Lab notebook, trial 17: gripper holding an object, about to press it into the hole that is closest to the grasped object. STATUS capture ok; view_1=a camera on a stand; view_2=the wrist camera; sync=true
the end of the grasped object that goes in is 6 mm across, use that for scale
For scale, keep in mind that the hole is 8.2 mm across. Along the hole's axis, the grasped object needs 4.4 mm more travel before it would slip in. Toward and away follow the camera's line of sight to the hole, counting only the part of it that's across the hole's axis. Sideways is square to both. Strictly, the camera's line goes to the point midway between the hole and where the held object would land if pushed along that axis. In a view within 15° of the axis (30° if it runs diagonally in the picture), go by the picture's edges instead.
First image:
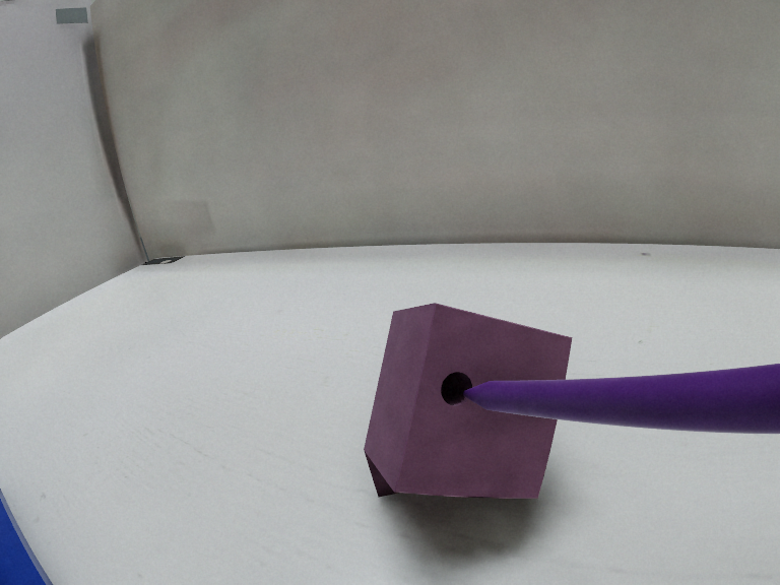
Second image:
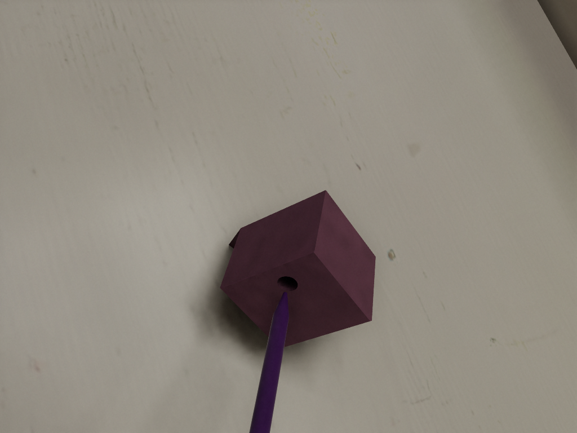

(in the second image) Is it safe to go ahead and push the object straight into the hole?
No. Tilt the object's back end 6 degrees to the far side, pivoting on its leading end. Then guide it straight in.
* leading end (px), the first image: x=466, y=393
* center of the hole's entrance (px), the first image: x=456, y=389
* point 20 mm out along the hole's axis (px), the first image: x=498, y=401
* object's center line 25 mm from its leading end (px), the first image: x=522, y=397
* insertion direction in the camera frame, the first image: [-0.25, 0.10, 0.96]
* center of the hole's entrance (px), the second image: x=287, y=283
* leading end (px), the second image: x=285, y=293
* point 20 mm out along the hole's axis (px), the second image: x=278, y=323
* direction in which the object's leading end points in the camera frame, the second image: [0.12, -0.55, 0.83]
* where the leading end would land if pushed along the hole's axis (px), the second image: x=287, y=284
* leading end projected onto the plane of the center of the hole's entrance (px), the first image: x=458, y=391
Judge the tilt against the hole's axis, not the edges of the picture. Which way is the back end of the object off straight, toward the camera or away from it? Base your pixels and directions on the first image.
Toward the camera, by 4°.
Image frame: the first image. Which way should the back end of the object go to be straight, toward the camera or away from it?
Away from the camera, by 4°.
